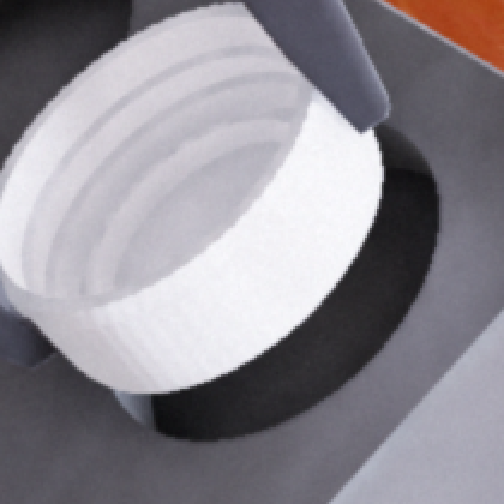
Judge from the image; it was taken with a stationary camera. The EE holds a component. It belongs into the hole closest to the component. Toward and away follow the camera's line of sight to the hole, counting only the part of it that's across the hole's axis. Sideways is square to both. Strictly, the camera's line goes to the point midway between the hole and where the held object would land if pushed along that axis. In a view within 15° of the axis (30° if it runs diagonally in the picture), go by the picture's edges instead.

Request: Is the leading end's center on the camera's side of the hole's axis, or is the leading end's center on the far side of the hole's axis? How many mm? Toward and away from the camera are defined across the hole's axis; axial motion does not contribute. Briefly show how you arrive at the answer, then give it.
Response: Leading end at (230, 252), hole at (267, 274)
Gap along the axis ≈ 2.8 mm
Pushed straight in, it lands at (246, 270)
Its miss has a component of 17.8 px away from the camera
Scale that way ≈ 7.35 px/mm
Offset = 17.8 / 7.35 = 2.4 mm
Answer: far side, 2.4 mm

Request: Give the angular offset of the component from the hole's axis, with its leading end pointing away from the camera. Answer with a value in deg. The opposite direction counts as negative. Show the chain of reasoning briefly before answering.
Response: If it were straight, the component would be seen about 50° from end-on
It's seen about 56° from end-on
Its rear end leans 56 - 50 = 6° away from the camera, so its leading end points towards the camera
Answer: -6

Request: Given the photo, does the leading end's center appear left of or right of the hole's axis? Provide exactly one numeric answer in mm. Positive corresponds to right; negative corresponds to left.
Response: -1.1
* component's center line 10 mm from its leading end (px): (167, 181)
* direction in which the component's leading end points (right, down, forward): [0.55, 0.61, 0.58]
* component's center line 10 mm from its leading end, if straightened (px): (170, 188)
